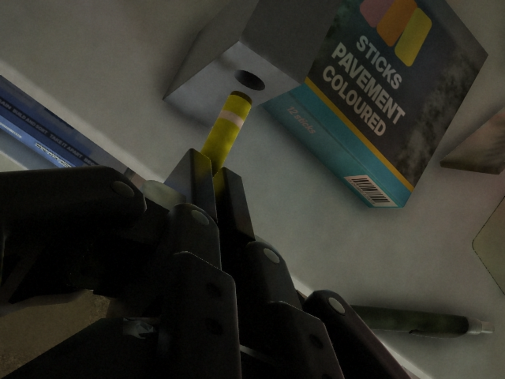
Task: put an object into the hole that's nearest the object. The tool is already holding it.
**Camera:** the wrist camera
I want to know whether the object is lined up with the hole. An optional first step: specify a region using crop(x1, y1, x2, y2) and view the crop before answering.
crop(170, 50, 310, 190)
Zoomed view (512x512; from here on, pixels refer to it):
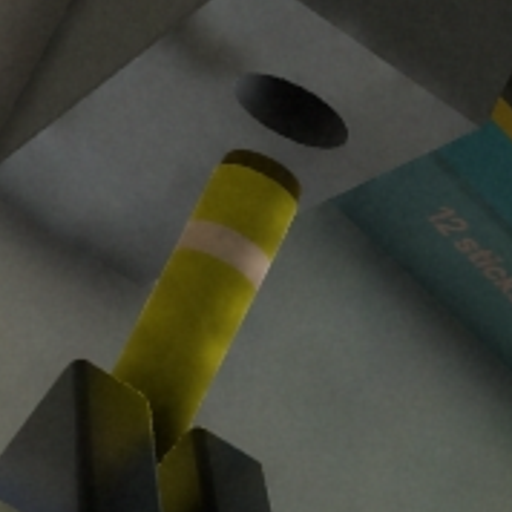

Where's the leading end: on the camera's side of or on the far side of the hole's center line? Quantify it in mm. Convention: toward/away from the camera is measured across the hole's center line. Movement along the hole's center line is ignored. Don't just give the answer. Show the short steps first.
Leading end at (265, 171), hole at (290, 111)
Gap along the axis ≈ 6.8 mm
Pushed straight in, it lands at (297, 106)
Its miss has a component of 8.4 px towards the camera
Scale that way ≈ 4.77 px/mm
Offset = 8.4 / 4.77 = 1.8 mm
Final answer: camera's side, 1.8 mm

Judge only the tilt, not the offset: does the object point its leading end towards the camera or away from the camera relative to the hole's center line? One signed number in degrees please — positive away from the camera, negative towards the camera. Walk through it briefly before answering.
If it were straight, the object would be seen about 68° from end-on
It's seen about 67° from end-on
Its tail end leans 68 - 67 = 1° towards the camera, so its leading end points away from the camera
Final answer: 1
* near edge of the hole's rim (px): (302, 87)
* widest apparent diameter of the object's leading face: 86 px
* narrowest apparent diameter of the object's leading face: 33 px
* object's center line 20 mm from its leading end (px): (165, 369)
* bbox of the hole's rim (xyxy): [233, 73, 347, 148]
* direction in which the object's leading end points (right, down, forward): [0.41, -0.88, 0.25]
